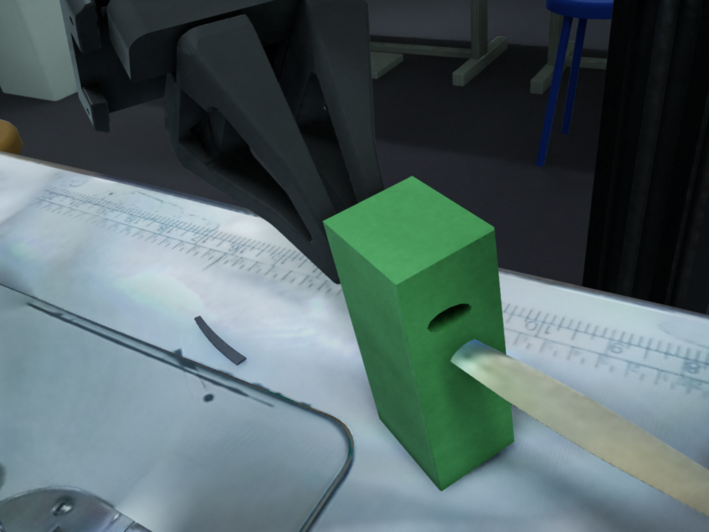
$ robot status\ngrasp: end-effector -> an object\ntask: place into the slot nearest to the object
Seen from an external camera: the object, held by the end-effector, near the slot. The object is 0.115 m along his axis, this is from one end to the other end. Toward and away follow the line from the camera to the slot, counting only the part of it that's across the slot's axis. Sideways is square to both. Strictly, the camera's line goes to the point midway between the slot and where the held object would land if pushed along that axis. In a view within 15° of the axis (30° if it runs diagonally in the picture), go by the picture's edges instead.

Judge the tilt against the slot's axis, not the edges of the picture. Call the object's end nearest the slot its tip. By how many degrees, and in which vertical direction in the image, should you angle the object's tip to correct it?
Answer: 10° up
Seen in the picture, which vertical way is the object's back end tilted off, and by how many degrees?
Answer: Up, 10°
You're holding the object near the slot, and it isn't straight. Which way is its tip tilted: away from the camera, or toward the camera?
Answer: toward
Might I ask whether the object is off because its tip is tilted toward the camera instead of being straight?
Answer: Yes
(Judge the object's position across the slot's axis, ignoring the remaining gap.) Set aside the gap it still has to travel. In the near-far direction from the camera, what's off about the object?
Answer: It's too far from the camera.
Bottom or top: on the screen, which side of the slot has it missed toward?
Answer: bottom
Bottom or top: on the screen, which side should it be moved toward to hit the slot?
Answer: top
